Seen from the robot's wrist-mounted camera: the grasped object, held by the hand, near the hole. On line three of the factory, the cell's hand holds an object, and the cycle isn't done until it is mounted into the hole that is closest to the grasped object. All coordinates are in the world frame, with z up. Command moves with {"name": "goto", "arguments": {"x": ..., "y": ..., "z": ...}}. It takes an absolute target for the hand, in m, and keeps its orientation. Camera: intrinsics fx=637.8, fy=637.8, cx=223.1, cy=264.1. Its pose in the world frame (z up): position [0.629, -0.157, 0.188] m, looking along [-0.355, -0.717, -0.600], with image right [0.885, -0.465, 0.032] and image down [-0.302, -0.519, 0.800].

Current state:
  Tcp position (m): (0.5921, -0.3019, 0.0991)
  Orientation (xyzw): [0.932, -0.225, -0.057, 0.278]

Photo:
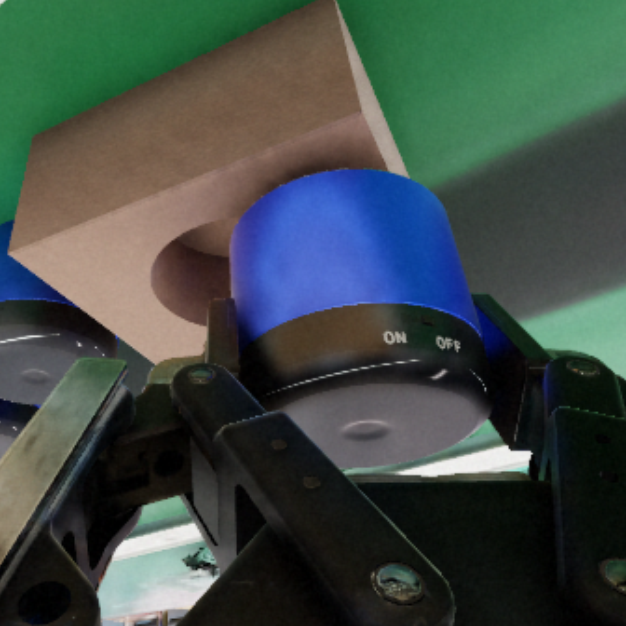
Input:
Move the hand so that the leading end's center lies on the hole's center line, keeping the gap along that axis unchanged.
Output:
{"name": "goto", "arguments": {"x": 0.5601, "y": -0.3120, "z": 0.0991}}
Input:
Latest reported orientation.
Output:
[0.932, -0.225, -0.057, 0.278]
